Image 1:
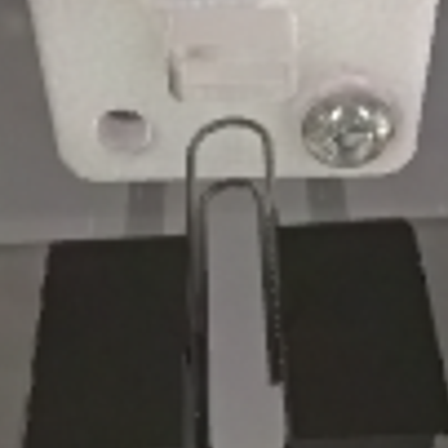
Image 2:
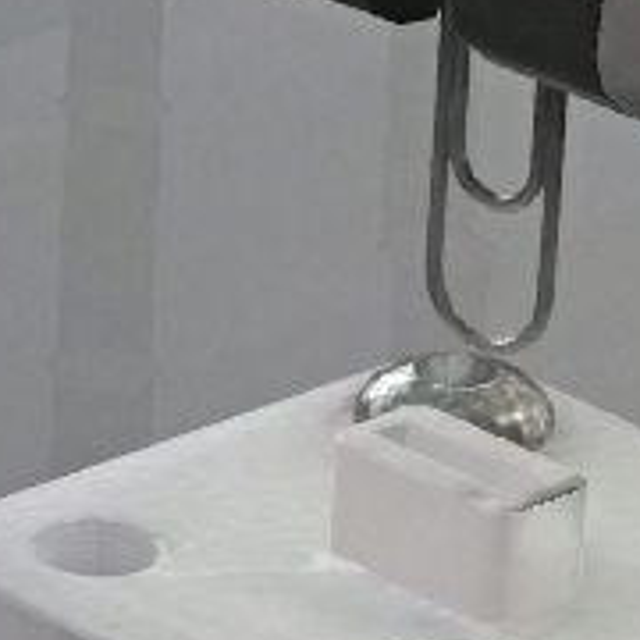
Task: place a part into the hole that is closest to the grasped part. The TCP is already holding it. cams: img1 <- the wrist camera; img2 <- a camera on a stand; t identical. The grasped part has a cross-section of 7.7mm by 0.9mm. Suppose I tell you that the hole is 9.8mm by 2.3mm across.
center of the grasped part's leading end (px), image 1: x=228, y=118
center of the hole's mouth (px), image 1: x=233, y=74
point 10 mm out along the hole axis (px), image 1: x=234, y=145
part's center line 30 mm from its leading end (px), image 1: x=240, y=419
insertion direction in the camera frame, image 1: [-0.02, -0.65, 0.76]
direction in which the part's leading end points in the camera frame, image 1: [-0.04, -0.67, 0.74]
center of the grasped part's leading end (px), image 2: x=484, y=354
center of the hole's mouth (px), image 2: x=460, y=457
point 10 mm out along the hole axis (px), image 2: x=471, y=272
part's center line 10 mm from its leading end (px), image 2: x=496, y=166
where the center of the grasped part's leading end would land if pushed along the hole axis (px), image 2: x=478, y=457
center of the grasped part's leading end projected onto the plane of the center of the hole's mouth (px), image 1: x=227, y=80
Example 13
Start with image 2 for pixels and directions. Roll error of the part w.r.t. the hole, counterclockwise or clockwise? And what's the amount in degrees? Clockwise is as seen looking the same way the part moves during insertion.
counterclockwise, 8 degrees
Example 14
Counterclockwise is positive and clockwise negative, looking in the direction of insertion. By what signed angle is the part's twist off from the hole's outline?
+8°
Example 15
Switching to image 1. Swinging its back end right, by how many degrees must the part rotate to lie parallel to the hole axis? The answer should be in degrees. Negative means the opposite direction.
-1
